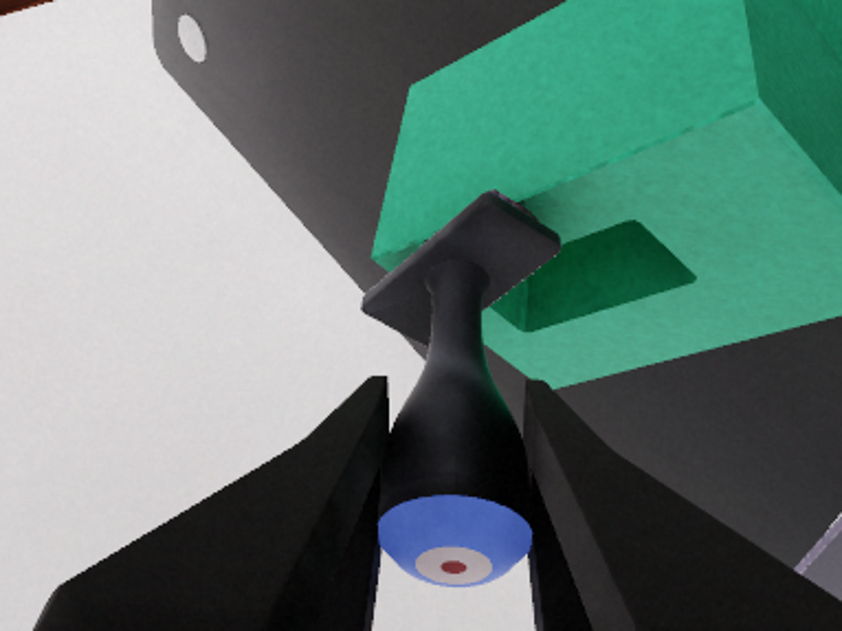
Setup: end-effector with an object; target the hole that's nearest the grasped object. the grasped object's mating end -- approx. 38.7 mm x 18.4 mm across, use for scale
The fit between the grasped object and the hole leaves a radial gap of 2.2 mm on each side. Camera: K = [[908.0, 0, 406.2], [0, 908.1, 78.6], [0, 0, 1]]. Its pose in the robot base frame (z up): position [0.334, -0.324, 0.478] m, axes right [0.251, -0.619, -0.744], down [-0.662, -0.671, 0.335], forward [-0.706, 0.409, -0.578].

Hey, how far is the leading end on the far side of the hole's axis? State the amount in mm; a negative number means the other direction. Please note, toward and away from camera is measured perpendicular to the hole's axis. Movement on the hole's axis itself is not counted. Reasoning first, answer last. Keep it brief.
Leading end at (457, 247), hole at (574, 281)
Gap along the axis ≈ 3.9 mm
Pushed straight in, it lands at (460, 231)
Its miss has a component of 36.4 px towards the camera
Scale that way ≈ 2.93 px/mm
Offset = 36.4 / 2.93 = 12.4 mm
Final answer: -12.4

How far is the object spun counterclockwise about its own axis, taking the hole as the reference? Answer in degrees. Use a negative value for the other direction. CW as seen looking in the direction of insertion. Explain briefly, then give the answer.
Across its leading end, its midline runs from (432, 232) to (482, 262)
Matched to the hole, that would run from (436, 229) to (478, 265)
So it's rolled about 11° counterclockwise
Final answer: 11

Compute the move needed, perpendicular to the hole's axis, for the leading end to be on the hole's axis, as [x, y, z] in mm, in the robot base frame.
[-5.2, -19.7, -16.9]

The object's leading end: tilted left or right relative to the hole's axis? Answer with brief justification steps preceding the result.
Leading end at (457, 247)
50 mm back along its center line: (454, 495)
If it were straight, that would be at (418, 513)
The difference has a component of 36.5 px right
At about 6.59 px/mm, that's 36.5 / 6.59 = 5.5 mm
Its rear end leans asin(5.5 / 50) = 6° that way, so its leading end points left
Final answer: Left

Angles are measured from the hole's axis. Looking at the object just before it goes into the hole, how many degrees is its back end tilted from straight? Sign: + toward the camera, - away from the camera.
+8°

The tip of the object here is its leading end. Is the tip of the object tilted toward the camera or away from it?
away

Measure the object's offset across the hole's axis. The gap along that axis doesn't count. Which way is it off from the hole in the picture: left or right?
Left

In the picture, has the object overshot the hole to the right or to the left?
It has overshot to the left.

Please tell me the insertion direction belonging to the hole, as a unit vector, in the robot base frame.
[0.00, 0.65, -0.76]

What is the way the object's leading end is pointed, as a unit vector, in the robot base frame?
[-0.16, 0.69, -0.70]

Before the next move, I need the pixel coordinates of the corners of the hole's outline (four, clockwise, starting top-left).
(457, 282), (635, 217), (700, 280), (524, 334)

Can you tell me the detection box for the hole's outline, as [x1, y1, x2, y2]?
[457, 217, 700, 334]

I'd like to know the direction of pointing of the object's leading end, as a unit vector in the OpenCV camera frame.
[0.06, -0.59, 0.80]

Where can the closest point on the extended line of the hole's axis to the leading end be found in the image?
(574, 298)
